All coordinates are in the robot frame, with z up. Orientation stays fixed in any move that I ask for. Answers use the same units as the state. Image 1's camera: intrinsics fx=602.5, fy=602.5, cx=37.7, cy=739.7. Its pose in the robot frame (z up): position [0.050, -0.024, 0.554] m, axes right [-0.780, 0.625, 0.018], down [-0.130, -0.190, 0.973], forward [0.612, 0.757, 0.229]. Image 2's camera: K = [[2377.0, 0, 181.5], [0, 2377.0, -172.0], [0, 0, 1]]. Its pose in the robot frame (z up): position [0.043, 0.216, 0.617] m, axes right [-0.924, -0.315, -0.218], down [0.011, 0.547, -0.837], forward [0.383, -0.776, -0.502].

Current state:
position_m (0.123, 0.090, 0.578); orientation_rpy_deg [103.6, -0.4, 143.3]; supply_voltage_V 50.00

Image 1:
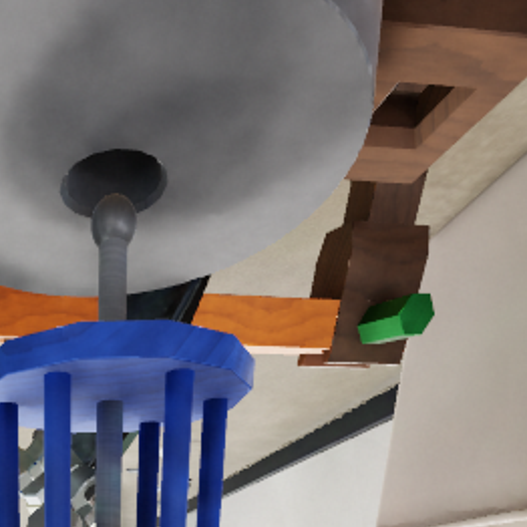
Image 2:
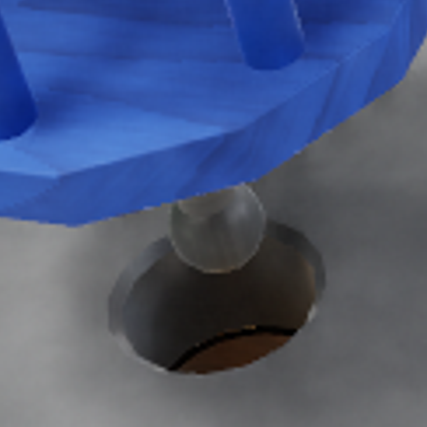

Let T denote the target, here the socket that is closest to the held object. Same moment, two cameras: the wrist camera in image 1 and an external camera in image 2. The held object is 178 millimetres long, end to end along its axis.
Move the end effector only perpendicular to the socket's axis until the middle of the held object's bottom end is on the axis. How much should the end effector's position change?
(0.001, 0.002, 0.000)
